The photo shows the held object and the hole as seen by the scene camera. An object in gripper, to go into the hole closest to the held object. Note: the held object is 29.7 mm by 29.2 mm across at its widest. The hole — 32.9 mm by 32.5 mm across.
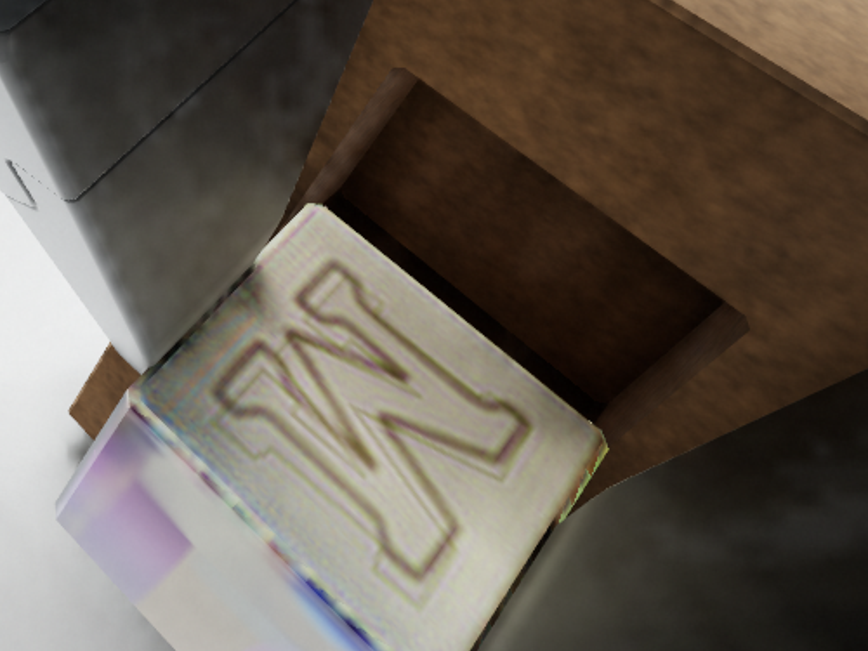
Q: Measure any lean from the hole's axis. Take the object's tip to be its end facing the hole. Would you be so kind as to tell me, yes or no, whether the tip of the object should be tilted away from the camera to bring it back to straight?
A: Yes
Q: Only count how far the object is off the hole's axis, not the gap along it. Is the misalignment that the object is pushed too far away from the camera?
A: Yes
